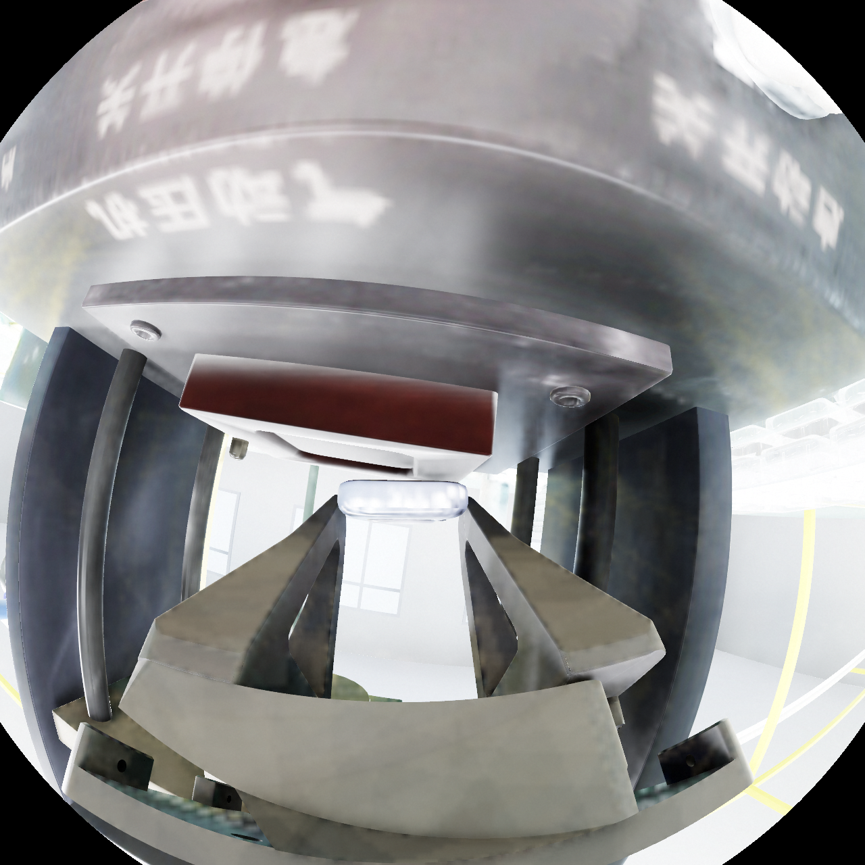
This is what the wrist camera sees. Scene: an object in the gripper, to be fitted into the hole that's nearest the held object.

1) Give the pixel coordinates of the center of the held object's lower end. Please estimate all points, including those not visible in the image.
[401, 489]
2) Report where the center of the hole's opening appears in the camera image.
[344, 458]
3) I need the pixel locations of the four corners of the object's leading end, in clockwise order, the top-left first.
[334, 477], [472, 480], [447, 496], [351, 494]
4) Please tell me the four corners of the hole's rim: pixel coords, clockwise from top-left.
[244, 427], [419, 455], [416, 478], [299, 459]
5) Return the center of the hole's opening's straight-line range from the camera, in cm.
11.7 cm
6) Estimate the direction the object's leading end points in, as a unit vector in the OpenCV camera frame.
[0.00, -0.96, 0.28]
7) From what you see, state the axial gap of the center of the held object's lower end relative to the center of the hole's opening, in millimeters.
6 mm
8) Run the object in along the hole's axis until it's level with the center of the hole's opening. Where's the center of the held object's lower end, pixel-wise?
[404, 470]
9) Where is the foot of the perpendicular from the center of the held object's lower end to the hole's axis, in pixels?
[340, 477]
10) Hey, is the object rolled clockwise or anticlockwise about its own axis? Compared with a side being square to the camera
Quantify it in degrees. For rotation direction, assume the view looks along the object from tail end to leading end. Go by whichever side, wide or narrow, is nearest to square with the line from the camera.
Clockwise, 2°
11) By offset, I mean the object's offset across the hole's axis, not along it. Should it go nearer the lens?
Yes
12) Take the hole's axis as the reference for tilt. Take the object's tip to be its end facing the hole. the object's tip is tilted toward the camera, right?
no
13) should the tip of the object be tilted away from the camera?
no
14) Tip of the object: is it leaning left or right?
Left.
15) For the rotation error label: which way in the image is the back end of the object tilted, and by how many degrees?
Right, 8°
